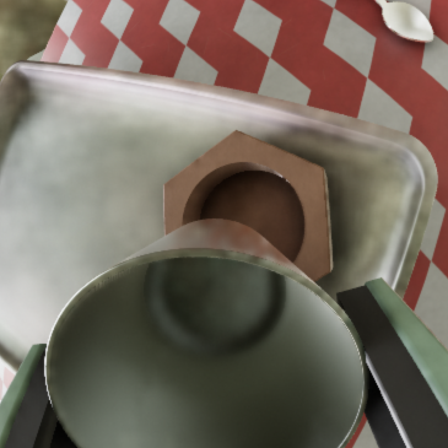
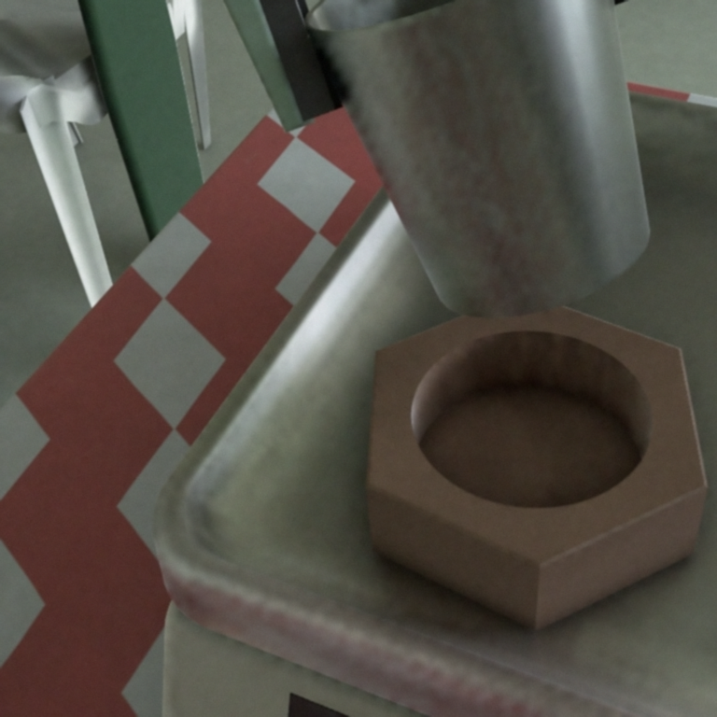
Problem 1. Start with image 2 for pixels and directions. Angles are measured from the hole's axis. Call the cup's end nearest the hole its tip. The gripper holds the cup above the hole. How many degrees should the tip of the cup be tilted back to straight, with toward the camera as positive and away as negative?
-13°

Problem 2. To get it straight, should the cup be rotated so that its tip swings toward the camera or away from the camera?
Away from the camera

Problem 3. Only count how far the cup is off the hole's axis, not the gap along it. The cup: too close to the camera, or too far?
Too far

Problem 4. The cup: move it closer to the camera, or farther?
Closer

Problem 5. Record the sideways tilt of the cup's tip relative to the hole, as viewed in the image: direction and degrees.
Right, 19°

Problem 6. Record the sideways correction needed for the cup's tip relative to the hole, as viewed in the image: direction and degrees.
Left, 19°

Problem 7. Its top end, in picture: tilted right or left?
left
